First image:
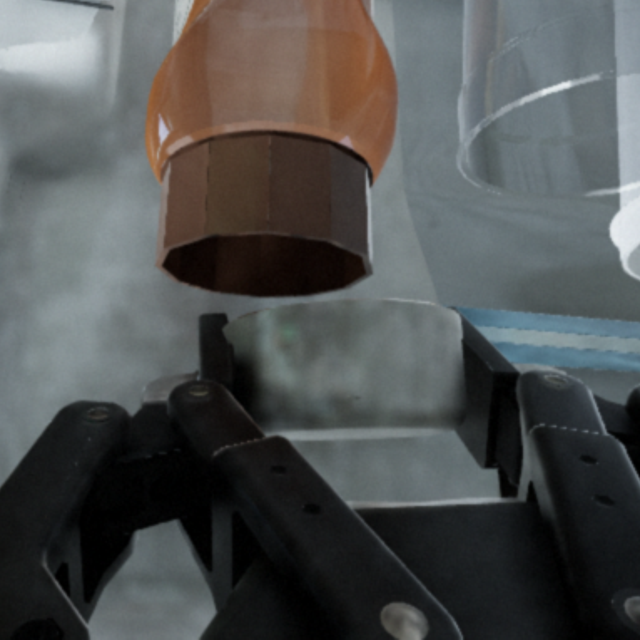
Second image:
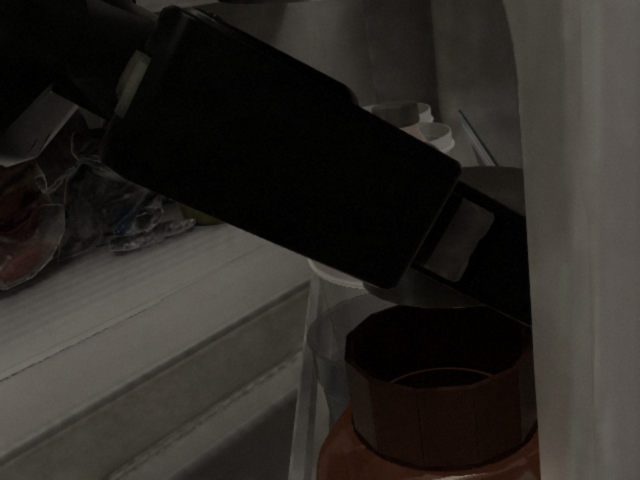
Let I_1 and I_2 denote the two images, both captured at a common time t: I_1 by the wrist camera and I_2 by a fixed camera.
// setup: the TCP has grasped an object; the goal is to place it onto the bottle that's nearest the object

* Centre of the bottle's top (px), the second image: [436, 338]
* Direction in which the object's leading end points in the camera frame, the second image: [0.15, 0.95, 0.28]
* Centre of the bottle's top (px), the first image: [262, 270]
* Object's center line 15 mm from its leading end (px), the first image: [342, 392]
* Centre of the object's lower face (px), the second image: [459, 269]

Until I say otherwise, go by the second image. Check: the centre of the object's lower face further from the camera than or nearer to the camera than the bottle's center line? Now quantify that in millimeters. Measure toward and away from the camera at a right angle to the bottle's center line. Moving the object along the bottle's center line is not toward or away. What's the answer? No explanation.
22 mm further

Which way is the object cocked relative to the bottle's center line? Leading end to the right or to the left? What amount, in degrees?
1° right

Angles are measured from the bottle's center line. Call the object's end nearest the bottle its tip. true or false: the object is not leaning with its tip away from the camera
true
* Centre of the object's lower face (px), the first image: [337, 327]
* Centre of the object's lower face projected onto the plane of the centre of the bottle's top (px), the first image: [336, 290]
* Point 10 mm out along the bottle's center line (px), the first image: [260, 315]
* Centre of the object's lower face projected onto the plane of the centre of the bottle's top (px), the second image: [462, 299]

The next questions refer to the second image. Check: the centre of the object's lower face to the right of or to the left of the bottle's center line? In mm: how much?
7 mm right

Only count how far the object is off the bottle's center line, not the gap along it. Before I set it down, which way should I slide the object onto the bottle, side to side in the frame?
Left
